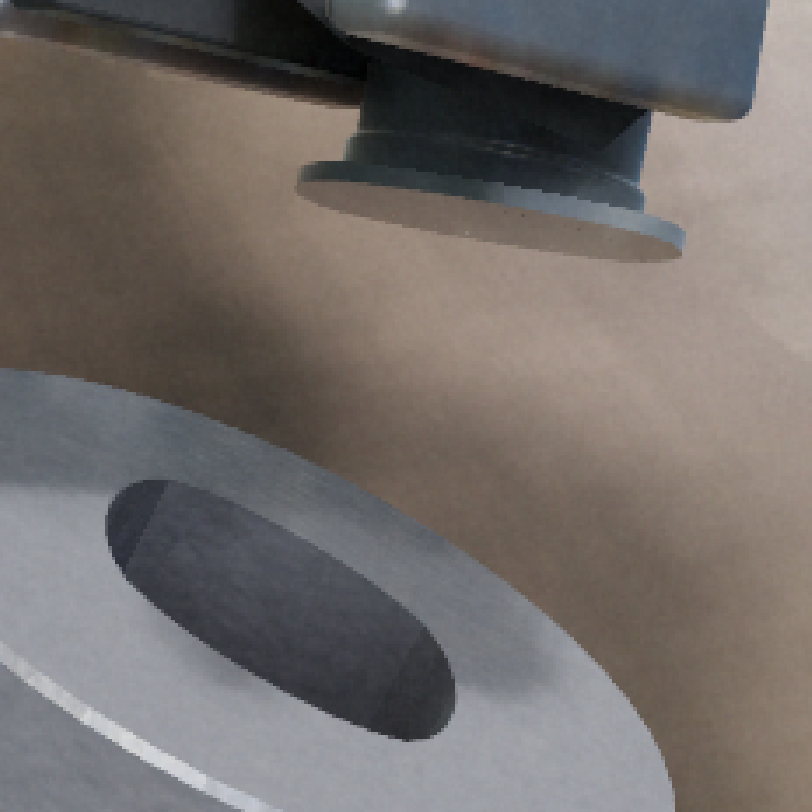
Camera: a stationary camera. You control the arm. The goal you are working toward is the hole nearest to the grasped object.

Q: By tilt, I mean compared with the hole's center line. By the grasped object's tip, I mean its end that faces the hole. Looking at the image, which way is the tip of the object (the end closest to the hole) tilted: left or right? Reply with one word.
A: right
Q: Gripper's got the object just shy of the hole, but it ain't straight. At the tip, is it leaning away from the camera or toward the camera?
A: Toward
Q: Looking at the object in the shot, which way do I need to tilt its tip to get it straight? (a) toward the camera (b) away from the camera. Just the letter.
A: b
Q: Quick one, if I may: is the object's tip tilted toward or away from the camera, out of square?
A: Toward
